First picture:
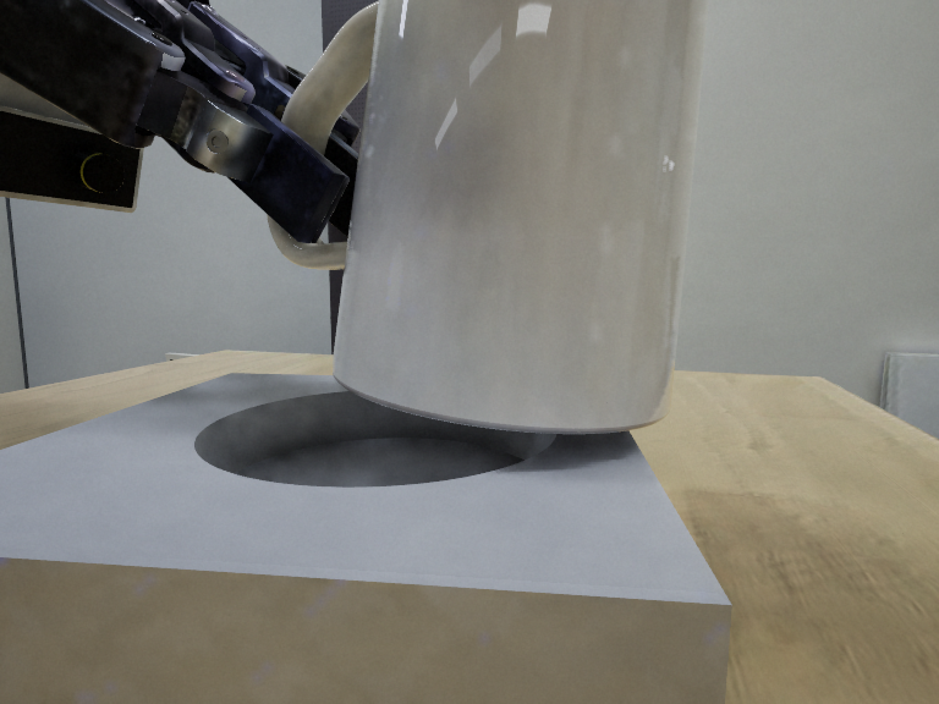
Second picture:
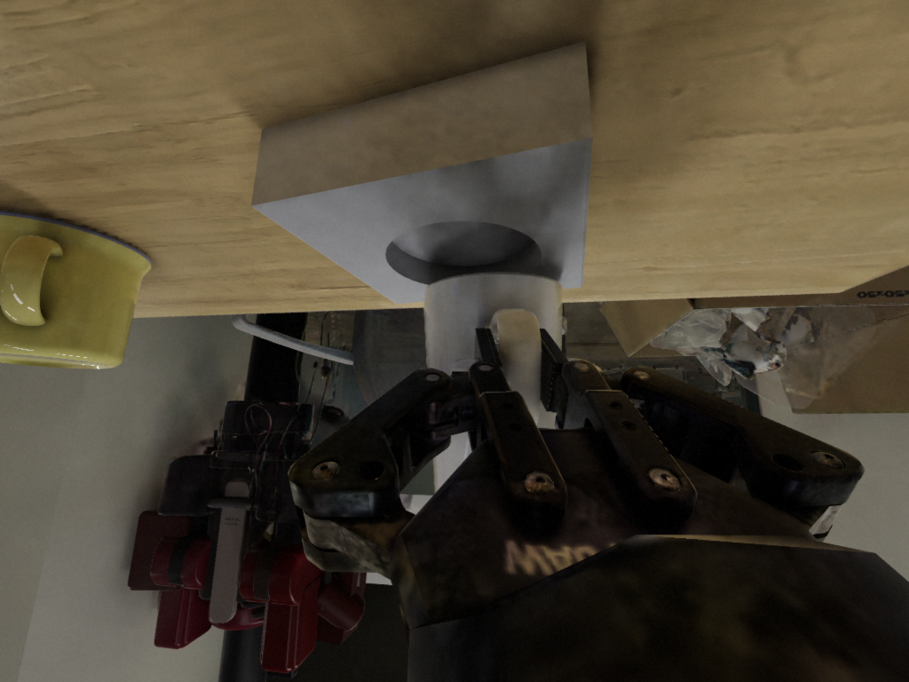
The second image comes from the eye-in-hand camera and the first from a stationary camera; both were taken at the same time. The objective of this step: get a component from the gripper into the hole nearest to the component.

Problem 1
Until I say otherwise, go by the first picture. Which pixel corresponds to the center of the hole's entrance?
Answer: (383,423)

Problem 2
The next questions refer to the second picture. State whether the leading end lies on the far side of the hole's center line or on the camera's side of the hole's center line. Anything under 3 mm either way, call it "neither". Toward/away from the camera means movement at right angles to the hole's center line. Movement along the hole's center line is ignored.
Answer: Far side

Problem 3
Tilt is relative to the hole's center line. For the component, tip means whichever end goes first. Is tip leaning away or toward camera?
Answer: toward

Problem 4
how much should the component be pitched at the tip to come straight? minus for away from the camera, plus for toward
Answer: -6°

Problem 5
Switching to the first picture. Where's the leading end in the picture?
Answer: (498,384)

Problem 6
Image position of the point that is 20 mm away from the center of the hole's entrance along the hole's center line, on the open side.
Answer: (382,344)

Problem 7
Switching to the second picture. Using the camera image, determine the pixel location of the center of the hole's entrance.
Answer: (463,261)

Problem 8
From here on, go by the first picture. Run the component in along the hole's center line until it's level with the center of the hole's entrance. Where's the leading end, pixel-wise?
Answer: (498,417)

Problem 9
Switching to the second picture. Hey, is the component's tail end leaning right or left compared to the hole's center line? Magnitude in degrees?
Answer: 1 degree right

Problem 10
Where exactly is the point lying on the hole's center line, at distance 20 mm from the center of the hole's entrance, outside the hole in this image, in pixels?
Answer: (462,295)

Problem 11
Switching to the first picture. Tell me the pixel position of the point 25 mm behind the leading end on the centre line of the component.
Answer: (509,287)

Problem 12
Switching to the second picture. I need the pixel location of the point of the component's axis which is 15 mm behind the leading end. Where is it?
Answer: (491,315)

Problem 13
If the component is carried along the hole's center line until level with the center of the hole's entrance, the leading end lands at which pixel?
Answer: (491,278)

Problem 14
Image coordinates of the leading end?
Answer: (491,291)
